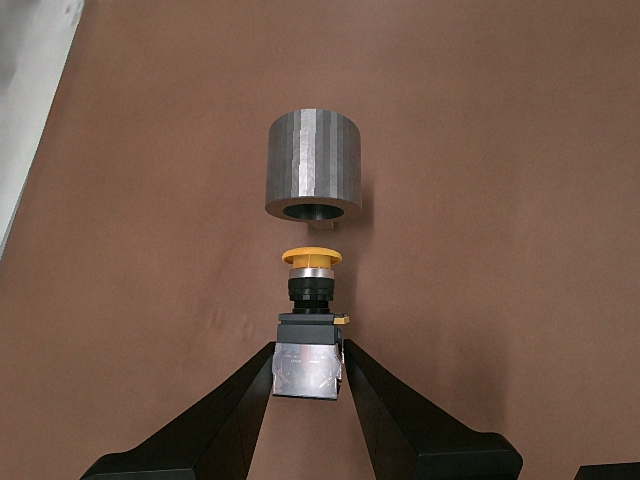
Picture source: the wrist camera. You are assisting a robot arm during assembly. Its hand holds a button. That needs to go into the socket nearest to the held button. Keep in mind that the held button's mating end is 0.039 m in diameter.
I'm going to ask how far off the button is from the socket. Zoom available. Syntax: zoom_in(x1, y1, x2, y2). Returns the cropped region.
zoom_in(140, 120, 440, 420)
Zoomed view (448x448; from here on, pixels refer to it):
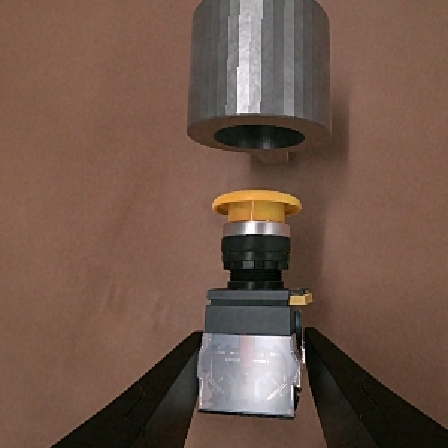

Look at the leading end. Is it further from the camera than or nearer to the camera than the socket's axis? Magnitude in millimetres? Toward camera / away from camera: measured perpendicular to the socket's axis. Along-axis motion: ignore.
Can't tell exactly from this view: somewhere between 7.0 mm nearer and 4.0 mm further. I'd look again from closer, or from another side.

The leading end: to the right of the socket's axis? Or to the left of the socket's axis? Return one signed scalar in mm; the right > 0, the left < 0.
-0.4

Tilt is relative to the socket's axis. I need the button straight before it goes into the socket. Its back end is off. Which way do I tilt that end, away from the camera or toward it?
Away from the camera.

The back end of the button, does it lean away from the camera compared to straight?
No
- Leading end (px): (257, 197)
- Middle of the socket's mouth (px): (259, 138)
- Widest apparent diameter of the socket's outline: 92 px
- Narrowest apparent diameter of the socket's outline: 24 px
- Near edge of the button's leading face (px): (257, 186)
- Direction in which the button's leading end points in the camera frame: [0.00, -0.95, 0.31]
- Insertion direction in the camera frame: [0.01, -0.99, 0.13]
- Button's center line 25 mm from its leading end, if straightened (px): (256, 254)
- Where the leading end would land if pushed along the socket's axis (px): (258, 138)
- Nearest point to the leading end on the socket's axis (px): (257, 197)
